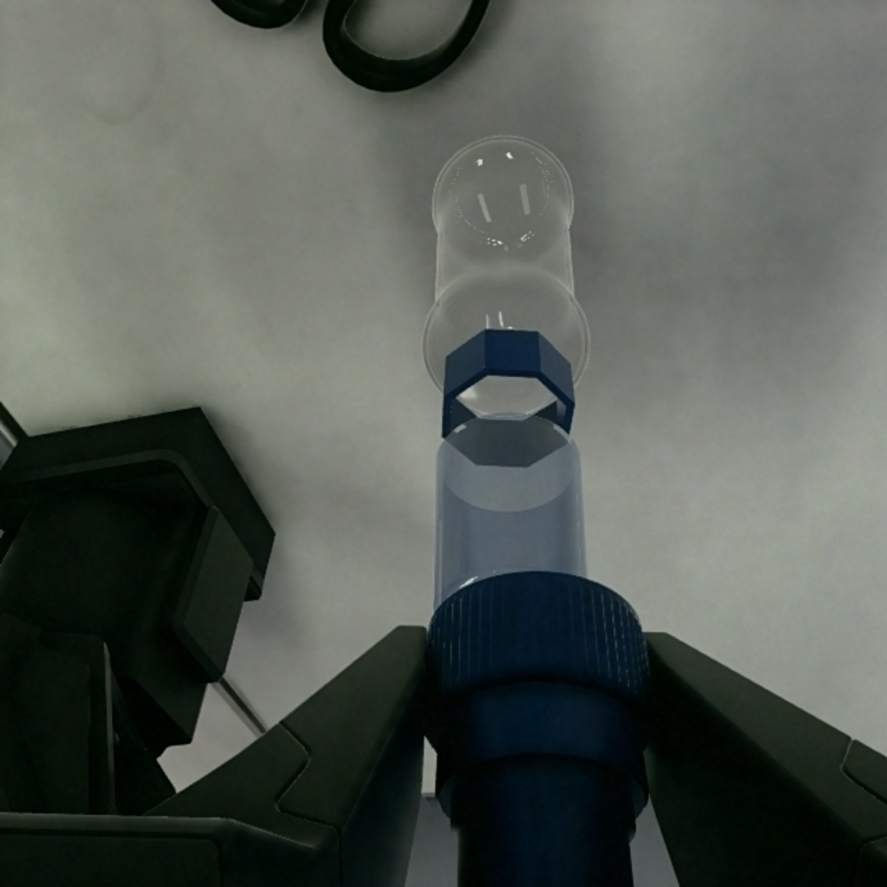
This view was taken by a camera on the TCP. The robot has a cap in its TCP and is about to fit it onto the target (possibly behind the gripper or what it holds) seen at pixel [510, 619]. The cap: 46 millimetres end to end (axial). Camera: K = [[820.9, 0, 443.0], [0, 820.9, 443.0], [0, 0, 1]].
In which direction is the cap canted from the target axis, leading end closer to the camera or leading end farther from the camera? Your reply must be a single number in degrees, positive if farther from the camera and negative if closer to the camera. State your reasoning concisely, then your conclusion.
If it were straight, the cap would be seen about 57° from end-on
It's seen about 55° from end-on
Its tail end leans 57 - 55 = 2° closer to the camera, so its leading end points farther from the camera
So: +2
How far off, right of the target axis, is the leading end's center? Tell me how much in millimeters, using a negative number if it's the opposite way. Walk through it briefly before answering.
Leading end at (533,636), target at (510,619)
Gap along the axis ≈ 0.9 mm
Pushed straight on, it lands at (533,630)
Its miss has a component of 22.3 px right
Scale that way ≈ 7.65 px/mm
Offset = 22.3 / 7.65 = 2.9 mm
So: +2.9
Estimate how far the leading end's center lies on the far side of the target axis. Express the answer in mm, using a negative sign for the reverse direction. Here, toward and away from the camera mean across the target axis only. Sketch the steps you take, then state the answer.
Leading end at (533,636), target at (510,619)
Gap along the axis ≈ 0.9 mm
Pushed straight on, it lands at (533,630)
Its miss has a component of 11.4 px farther from the camera
Scale that way ≈ 4.39 px/mm
Offset = 11.4 / 4.39 = 2.6 mm
So: +2.6
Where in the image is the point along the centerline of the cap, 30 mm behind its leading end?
(544,879)
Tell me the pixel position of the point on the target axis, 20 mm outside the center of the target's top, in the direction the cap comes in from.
(513,769)
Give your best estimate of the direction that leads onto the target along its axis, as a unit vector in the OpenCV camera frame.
[0.04, -0.69, 0.73]
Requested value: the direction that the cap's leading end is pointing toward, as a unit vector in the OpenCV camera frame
[0.04, -0.67, 0.74]
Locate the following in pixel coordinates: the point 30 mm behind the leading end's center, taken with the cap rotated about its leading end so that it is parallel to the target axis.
(544,882)
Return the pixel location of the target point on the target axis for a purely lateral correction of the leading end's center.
(511,625)
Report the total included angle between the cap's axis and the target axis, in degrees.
1°
